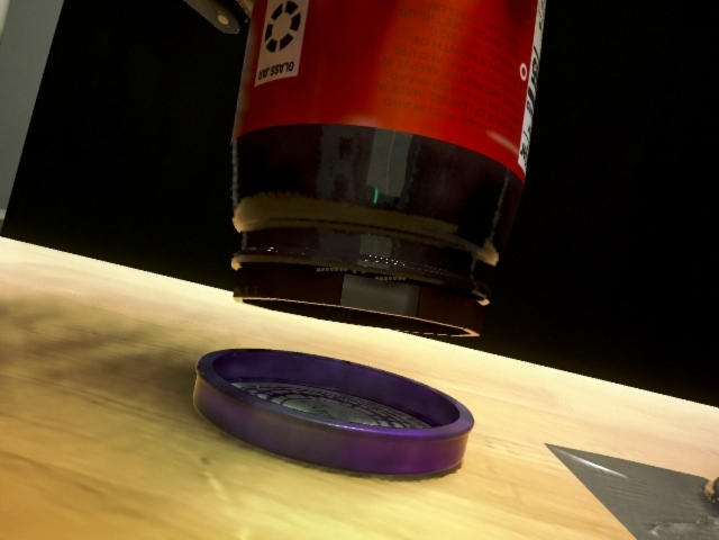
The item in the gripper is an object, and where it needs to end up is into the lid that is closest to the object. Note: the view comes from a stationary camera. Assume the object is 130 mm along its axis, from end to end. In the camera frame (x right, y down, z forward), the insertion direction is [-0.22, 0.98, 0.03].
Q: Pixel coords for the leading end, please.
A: [355, 320]

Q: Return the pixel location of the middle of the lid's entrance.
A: [337, 386]

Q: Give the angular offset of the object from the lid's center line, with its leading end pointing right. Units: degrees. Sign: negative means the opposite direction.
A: 4

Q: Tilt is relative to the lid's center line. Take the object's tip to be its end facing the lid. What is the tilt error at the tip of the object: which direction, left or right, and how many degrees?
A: Right, 4°

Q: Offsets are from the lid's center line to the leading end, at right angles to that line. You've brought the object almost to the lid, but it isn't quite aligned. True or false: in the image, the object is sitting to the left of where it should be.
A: False

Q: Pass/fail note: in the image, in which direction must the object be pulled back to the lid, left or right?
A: Left

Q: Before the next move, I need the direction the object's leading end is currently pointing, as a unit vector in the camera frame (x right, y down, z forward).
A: [-0.14, 0.98, -0.12]

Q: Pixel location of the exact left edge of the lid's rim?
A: [215, 358]

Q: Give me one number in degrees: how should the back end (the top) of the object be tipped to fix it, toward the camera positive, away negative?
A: +9°

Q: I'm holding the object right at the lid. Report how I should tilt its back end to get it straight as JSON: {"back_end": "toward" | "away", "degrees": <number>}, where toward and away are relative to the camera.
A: {"back_end": "toward", "degrees": 9}

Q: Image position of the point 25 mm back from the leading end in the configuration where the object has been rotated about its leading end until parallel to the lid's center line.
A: [377, 218]

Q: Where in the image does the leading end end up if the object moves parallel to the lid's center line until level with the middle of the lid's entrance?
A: [340, 386]

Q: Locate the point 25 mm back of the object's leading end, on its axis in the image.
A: [369, 219]

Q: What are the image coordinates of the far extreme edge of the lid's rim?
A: [342, 364]
